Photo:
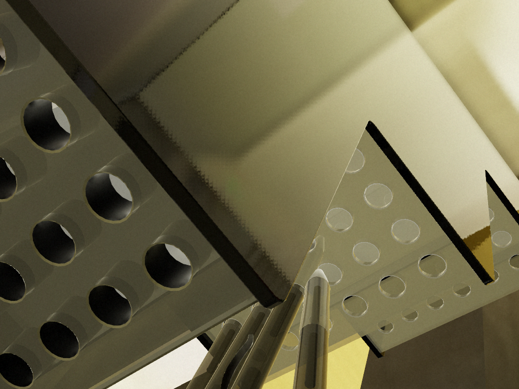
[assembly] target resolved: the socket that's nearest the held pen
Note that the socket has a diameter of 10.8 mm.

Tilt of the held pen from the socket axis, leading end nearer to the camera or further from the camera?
Further

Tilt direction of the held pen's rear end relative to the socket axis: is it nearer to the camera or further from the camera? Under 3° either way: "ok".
Nearer

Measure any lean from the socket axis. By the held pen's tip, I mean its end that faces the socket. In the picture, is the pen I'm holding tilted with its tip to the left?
Yes

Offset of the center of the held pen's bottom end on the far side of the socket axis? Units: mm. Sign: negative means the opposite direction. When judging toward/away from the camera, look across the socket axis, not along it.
-0.8

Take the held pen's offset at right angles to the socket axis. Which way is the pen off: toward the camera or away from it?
Toward the camera, 0.8 mm.

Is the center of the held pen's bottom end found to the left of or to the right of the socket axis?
Left

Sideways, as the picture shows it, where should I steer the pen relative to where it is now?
Further right

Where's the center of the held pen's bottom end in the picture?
(319, 271)

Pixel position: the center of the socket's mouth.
(329, 274)

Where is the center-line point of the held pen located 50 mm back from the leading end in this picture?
(314, 329)

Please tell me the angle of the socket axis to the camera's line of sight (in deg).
32°

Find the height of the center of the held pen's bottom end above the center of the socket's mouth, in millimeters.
2.3 mm

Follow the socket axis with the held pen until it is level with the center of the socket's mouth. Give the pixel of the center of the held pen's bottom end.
(320, 269)
